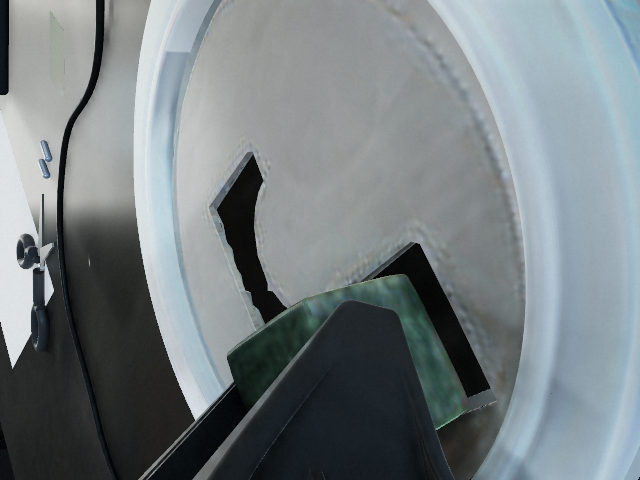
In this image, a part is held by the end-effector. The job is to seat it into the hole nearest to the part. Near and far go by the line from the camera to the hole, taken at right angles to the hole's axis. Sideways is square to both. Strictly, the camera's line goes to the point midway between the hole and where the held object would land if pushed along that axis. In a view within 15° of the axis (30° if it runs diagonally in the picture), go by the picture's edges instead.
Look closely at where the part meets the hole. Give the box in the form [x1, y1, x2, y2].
[190, 100, 570, 480]
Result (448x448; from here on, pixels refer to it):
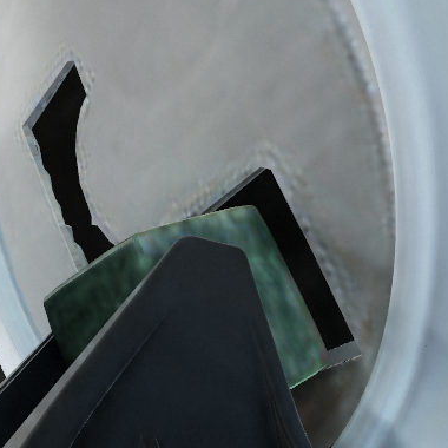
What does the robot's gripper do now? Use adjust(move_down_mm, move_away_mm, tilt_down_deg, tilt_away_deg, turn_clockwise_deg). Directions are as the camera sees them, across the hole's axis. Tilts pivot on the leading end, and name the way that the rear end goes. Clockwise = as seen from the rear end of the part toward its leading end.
adjust(-1.9, -2.1, 0, 7, -1)
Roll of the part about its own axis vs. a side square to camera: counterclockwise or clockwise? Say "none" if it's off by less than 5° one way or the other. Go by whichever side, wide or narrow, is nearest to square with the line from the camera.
none
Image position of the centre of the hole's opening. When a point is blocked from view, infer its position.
(248, 291)
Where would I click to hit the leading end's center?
(237, 307)
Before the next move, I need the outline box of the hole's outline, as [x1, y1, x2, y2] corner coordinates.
[160, 161, 366, 404]
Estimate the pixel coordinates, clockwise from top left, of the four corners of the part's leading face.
(156, 263), (258, 199), (337, 362), (218, 404)
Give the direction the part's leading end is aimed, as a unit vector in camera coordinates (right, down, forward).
[0.71, -0.11, 0.70]
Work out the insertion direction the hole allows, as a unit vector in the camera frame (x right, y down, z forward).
[0.78, -0.16, 0.60]
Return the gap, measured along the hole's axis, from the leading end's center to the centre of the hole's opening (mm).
2.1 mm
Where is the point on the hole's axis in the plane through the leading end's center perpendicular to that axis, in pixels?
(240, 294)
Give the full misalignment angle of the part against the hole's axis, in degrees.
7°
